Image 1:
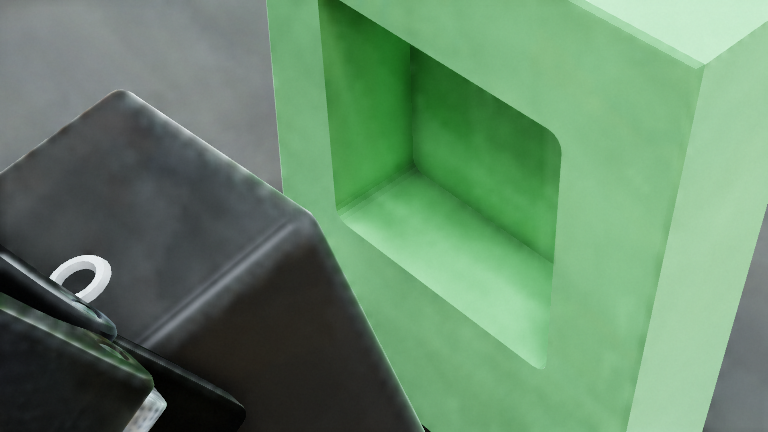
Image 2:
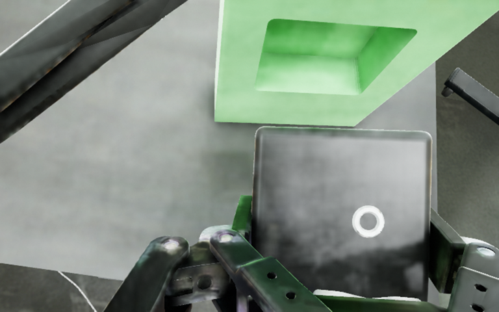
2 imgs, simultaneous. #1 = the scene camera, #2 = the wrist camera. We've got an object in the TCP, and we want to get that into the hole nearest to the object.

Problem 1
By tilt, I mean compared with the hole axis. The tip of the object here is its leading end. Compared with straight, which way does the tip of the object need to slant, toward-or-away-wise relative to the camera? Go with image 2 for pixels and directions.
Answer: Away from the camera

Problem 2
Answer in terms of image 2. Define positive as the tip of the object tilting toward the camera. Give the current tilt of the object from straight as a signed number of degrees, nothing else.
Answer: 11

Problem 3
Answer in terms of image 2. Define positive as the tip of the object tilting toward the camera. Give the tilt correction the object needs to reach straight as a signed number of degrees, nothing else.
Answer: -11

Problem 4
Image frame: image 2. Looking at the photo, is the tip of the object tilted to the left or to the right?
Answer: To the right.

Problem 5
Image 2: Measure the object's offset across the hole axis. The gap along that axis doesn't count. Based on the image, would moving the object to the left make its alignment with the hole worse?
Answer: No

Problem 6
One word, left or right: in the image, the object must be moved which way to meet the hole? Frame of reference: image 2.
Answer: left

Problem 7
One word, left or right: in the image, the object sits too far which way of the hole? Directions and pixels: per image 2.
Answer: right

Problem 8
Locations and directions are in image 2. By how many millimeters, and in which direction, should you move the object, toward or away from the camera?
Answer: 6.1 mm away from the camera
